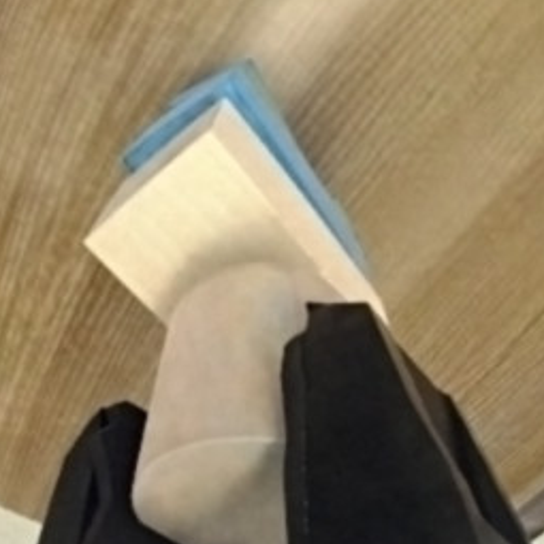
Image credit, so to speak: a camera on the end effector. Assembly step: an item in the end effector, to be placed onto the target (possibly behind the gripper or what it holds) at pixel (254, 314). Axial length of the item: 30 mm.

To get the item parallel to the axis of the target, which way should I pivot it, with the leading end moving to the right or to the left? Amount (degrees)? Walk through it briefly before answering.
Leading end at (264, 341)
30 mm back along its center line: (256, 517)
If it were straight, that would be at (260, 503)
The difference has a component of 3.2 px to the left
At about 9.02 px/mm, that's 3.2 / 9.02 = 0.4 mm
Its tail end leans asin(0.4 / 30) = 1° that way, so its leading end points to the right
=> 1 deg left

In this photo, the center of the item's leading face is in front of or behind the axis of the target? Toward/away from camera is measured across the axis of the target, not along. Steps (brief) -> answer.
Leading end at (264, 341), target at (254, 314)
Gap along the axis ≈ 14.8 mm
Pushed straight on, it lands at (265, 290)
Its miss has a component of 24.4 px toward the viewer
Scale that way ≈ 4.87 px/mm
Offset = 24.4 / 4.87 = 5.0 mm
=> in front

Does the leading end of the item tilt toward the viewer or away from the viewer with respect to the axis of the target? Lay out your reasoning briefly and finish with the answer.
Leading end at (264, 341)
30 mm back along its center line: (256, 517)
If it were straight, that would be at (260, 503)
The difference has a component of 15.1 px away from the viewer
At about 5.29 px/mm, that's 15.1 / 5.29 = 2.9 mm
Its tail end leans asin(2.9 / 30) = 6° that way, so its leading end points toward the viewer
=> toward

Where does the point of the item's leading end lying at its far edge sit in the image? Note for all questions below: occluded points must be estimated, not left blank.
(261, 405)

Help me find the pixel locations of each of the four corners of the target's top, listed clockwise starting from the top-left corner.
(76, 240), (211, 130), (407, 380), (286, 444)

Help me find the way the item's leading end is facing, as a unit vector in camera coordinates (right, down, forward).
[-0.01, -0.69, 0.72]

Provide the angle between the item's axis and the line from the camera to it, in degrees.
41

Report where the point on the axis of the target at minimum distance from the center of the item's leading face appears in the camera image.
(251, 366)
